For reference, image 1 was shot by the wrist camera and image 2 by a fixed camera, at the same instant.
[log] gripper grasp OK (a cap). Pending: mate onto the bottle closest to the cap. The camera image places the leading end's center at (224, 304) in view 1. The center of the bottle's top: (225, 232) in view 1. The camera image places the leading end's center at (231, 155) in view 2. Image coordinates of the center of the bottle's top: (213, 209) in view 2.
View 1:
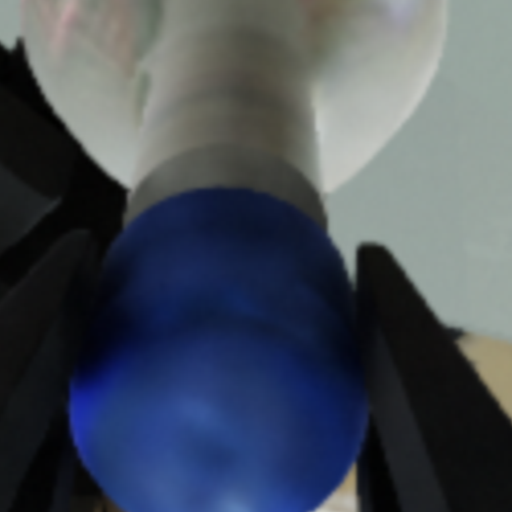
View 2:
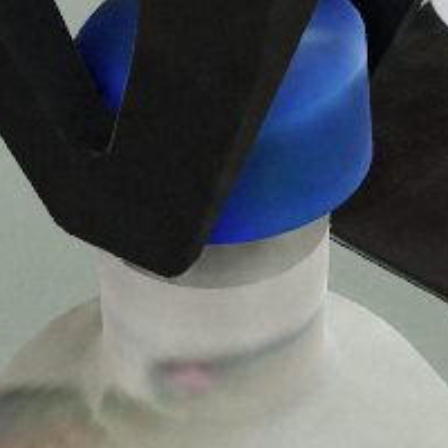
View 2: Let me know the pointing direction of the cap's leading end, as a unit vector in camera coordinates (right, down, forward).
[0.06, 0.80, 0.59]

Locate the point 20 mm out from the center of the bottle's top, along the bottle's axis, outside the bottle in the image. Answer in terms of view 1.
(219, 393)

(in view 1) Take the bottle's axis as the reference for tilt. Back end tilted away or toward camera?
toward

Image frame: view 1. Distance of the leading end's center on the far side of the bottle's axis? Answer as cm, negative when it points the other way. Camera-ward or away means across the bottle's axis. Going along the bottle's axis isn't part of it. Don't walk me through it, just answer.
+0.22

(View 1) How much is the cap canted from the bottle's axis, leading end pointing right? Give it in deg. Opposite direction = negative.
+1

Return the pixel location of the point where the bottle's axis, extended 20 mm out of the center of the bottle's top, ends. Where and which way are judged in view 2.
(210, 48)

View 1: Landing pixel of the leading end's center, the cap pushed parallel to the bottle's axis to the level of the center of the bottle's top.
(226, 248)

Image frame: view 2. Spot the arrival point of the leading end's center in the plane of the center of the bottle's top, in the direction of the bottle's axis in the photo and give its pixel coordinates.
(231, 216)
